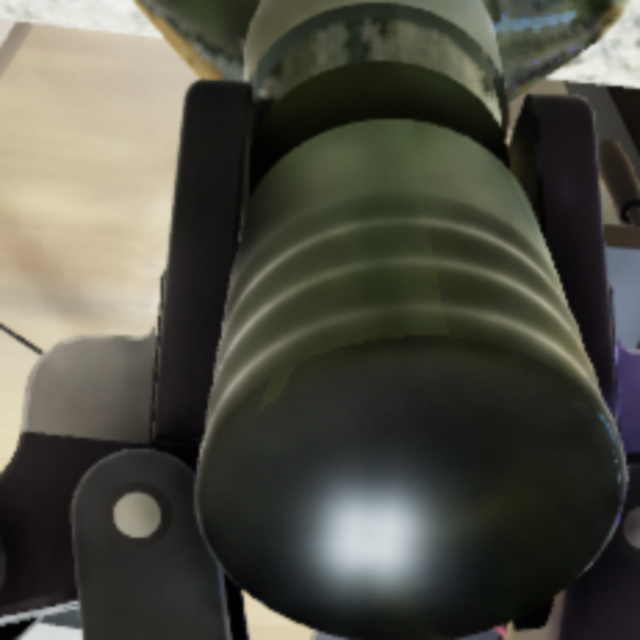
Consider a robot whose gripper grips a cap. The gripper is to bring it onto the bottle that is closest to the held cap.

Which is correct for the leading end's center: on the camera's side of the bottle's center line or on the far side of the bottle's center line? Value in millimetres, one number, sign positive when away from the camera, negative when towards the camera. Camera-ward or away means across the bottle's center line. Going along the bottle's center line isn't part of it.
6
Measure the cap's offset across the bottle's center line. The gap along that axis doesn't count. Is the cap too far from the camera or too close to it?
Too far from the camera, by 6 mm.
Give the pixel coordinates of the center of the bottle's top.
(379, 177)
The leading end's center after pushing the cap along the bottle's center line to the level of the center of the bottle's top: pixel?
(386, 223)
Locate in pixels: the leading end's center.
(388, 258)
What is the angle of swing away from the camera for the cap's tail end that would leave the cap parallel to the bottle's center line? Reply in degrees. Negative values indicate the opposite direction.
9
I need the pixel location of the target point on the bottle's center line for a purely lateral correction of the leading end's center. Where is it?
(381, 211)
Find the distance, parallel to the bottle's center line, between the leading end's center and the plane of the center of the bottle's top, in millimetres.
6 mm
